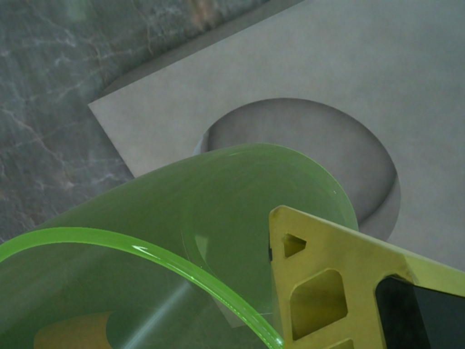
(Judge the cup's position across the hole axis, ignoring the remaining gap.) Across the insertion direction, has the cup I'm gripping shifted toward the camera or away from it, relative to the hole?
It has shifted away from the camera.
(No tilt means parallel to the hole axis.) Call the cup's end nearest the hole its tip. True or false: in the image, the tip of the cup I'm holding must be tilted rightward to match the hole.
False
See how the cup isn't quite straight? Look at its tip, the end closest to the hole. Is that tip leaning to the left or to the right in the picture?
Right
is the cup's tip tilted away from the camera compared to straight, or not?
yes
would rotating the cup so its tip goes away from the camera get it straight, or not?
no
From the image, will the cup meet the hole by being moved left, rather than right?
No
